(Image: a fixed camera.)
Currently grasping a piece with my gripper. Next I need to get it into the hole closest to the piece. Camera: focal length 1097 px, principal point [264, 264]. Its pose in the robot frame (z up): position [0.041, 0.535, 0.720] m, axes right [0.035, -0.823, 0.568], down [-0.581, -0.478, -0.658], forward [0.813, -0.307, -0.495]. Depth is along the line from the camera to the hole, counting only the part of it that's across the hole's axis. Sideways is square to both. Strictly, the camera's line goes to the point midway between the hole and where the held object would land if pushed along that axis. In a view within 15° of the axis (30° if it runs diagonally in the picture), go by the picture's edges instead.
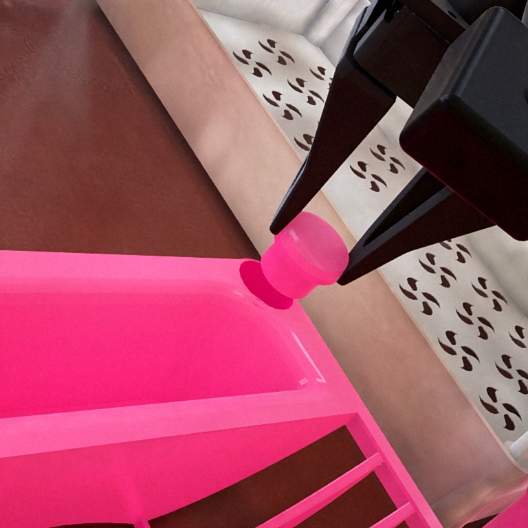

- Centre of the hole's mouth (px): [266, 285]
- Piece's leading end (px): [285, 274]
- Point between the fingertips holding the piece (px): [307, 251]
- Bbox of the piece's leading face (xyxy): [260, 249, 310, 299]
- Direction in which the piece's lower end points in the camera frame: [-0.56, 0.58, 0.59]
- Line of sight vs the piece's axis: 54°
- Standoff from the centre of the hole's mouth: 8.7 mm
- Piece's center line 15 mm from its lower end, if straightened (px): [310, 246]
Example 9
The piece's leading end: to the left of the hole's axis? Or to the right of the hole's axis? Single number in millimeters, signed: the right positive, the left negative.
2.7
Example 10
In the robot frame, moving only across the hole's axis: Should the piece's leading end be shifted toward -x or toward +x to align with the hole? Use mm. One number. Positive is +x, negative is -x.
0.5
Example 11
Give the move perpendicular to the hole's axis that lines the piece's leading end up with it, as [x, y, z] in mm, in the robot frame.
[0.5, 2.7, 0.0]
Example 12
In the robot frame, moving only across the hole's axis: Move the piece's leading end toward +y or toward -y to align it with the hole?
+y
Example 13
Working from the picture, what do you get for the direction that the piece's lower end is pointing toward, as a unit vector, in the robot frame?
[0.12, 0.00, -0.99]
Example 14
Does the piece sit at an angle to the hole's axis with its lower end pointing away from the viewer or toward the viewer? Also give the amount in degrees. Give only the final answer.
7° away
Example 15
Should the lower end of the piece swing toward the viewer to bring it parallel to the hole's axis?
Yes
